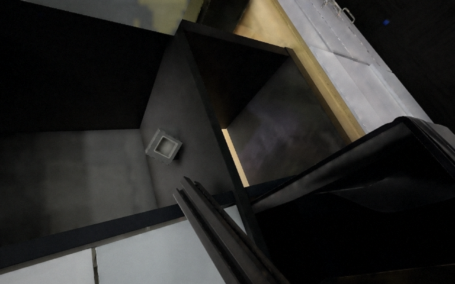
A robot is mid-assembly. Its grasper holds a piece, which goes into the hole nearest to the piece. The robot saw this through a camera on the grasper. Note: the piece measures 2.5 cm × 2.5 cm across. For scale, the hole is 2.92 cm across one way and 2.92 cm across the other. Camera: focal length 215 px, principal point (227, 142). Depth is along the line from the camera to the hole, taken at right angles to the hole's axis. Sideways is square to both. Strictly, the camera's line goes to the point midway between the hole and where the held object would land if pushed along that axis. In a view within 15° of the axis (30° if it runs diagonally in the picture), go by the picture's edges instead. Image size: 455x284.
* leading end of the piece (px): (186, 188)
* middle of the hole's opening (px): (166, 147)

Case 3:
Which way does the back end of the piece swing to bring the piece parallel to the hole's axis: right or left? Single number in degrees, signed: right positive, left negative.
-5

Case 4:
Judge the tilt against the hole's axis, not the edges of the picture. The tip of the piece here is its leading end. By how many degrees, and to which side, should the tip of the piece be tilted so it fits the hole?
5° to the right
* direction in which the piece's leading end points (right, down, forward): [-0.49, -0.27, 0.83]

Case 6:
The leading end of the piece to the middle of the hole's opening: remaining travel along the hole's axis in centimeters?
Unclear when looking along the axis: roughly 14.90 to 19.10 cm. A side view would help.

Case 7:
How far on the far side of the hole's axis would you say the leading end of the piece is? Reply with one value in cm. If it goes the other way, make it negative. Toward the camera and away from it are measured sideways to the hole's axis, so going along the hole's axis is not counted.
1.26

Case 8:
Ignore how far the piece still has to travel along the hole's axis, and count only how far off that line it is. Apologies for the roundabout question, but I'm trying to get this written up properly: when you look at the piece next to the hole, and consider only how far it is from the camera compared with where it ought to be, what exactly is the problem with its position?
It's too far from the camera

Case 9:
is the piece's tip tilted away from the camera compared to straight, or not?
no
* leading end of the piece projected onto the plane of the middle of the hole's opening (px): (168, 153)
